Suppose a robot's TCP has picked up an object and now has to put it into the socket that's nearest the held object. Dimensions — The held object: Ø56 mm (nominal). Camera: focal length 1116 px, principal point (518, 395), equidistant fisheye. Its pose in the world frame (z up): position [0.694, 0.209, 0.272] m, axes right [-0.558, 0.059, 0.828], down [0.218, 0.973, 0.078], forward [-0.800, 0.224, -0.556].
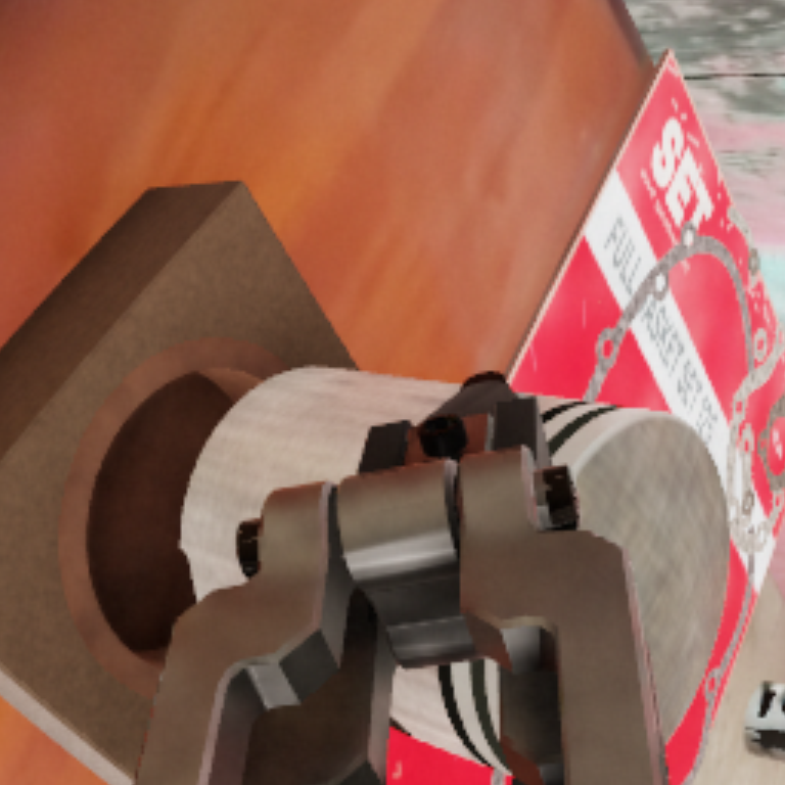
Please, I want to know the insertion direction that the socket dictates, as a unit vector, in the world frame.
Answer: [0.00, 0.00, -1.00]

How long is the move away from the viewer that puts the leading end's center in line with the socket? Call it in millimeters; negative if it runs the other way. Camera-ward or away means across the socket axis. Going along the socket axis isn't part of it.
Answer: -8.3

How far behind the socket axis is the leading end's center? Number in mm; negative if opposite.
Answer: 8.3

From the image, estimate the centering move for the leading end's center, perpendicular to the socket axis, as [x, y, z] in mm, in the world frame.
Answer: [9.2, -0.2, 0.0]

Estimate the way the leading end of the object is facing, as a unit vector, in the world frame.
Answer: [-0.08, -0.01, -1.00]

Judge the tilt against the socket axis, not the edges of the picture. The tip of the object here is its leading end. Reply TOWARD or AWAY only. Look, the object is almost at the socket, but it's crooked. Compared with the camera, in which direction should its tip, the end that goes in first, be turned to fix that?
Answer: TOWARD

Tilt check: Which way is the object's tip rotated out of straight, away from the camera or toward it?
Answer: The tip is rotated 4° away from the camera.

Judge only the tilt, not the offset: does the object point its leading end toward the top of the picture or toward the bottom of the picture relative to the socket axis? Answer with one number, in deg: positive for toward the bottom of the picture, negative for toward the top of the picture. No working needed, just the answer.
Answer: -3

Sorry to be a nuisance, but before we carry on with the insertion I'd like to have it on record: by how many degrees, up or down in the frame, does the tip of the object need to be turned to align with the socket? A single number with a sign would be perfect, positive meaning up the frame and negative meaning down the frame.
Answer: -3°

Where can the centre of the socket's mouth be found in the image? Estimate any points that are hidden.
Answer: (213, 523)

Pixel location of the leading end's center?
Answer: (308, 522)

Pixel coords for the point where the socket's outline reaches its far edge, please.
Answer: (316, 546)

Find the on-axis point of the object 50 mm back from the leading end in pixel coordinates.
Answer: (529, 582)

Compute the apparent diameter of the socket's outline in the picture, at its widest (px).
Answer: 308 px

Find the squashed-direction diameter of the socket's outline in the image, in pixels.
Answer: 229 px

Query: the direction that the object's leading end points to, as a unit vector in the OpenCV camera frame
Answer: [-0.78, -0.10, 0.61]

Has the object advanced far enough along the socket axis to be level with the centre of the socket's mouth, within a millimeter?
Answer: No

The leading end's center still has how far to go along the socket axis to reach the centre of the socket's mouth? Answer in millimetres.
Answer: 15.6 mm

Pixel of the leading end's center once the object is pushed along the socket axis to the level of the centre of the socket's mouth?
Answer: (250, 510)
